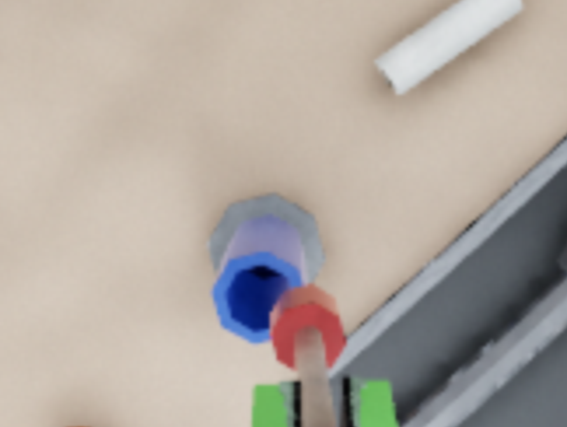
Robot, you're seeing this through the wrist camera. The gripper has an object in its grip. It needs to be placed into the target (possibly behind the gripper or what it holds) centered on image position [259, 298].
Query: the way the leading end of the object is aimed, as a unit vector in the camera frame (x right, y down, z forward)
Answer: [-0.12, -0.07, 0.99]
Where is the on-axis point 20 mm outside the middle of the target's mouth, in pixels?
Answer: (257, 314)
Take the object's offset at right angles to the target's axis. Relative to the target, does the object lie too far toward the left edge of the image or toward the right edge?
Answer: It lies too far toward the right edge.
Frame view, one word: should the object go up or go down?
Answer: down
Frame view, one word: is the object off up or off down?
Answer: up
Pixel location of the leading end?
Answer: (306, 317)
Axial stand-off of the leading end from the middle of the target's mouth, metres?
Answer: Unclear from nearly end-on: probably 0.0300 to 0.0610 m. A look from the side would settle it.
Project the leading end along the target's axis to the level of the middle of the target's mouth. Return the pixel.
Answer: (303, 276)
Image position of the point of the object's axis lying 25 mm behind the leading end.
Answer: (308, 344)
